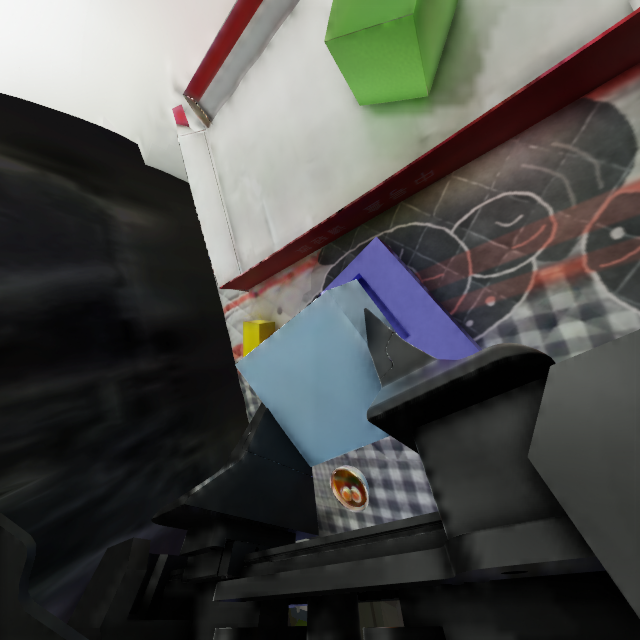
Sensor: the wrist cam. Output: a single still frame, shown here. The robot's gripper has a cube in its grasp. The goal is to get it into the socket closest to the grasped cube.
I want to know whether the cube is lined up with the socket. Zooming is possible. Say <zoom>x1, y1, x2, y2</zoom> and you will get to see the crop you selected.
<zoom>250, 160, 530, 440</zoom>
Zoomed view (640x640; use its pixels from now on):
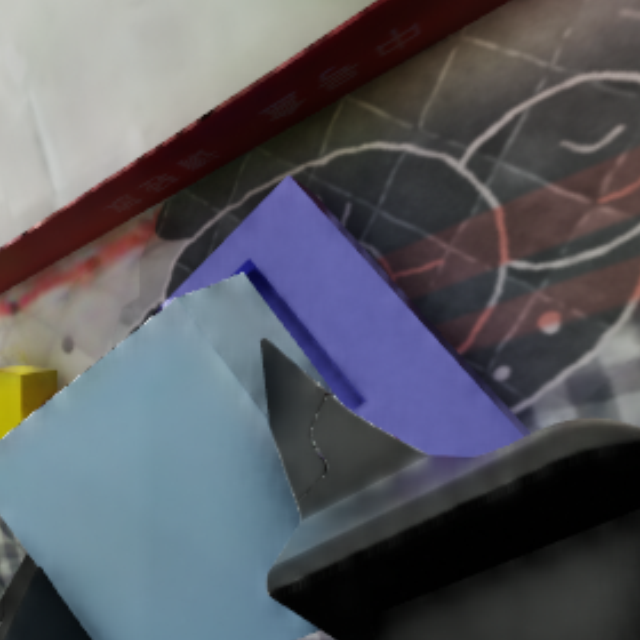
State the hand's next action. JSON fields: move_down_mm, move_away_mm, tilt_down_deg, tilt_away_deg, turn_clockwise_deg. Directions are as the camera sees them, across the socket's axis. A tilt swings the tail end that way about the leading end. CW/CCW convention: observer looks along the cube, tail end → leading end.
{"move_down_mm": -10.5, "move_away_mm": 11.5, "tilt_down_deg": -13, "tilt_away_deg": 10, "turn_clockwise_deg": -5}
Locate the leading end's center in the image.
(223, 418)
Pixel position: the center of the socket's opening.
(239, 380)
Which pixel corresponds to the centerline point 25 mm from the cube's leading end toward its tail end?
(202, 452)
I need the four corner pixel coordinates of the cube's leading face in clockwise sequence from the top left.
(91, 389), (243, 271), (379, 453), (207, 544)
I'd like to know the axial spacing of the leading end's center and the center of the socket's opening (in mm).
42.7 mm
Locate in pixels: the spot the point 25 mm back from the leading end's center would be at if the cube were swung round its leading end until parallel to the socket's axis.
(179, 435)
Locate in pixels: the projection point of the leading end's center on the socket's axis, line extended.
(181, 394)
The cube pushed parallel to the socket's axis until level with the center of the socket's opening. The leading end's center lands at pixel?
(275, 399)
